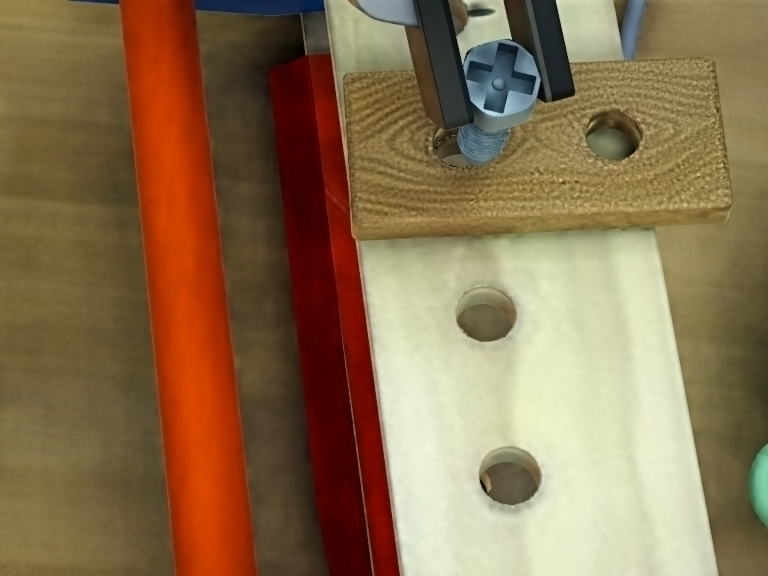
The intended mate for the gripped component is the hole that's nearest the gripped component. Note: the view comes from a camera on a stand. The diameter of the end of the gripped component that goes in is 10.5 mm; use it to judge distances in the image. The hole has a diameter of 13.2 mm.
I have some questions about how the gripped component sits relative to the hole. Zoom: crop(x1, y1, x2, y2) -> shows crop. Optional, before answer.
crop(340, 30, 530, 220)
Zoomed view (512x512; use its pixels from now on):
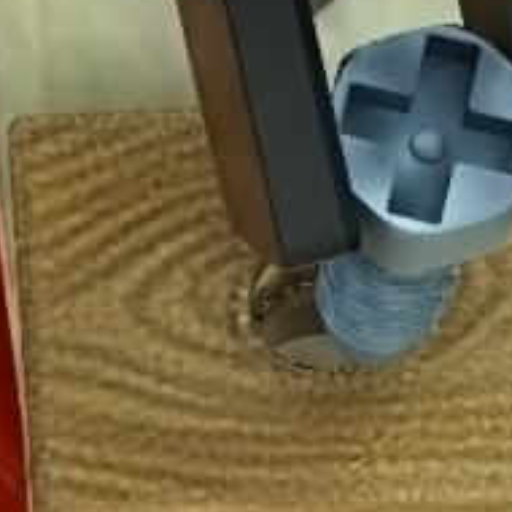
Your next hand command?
Swing the gripped component's upper end 3° left and 10° farther from the camera, pivoting on its lower end. Move the gripped component 4.4 mm left and 4.2 mm farther from the camera. Then guide it straight in.
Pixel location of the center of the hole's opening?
(323, 298)
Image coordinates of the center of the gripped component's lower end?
(372, 322)
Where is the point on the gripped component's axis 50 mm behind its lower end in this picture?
(430, 137)
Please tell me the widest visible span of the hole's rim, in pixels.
152 px
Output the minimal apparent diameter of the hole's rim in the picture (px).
133 px
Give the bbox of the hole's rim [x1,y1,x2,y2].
[248, 231, 398, 365]
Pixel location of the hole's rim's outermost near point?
(316, 365)
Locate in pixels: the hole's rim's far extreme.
(331, 231)
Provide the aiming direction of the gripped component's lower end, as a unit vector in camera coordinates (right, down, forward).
[-0.06, 0.24, 0.97]
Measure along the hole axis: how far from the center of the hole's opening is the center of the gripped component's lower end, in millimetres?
4.6 mm
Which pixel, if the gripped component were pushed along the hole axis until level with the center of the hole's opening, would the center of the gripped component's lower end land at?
(369, 346)
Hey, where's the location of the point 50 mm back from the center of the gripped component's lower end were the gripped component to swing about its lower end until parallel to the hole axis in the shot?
(406, 38)
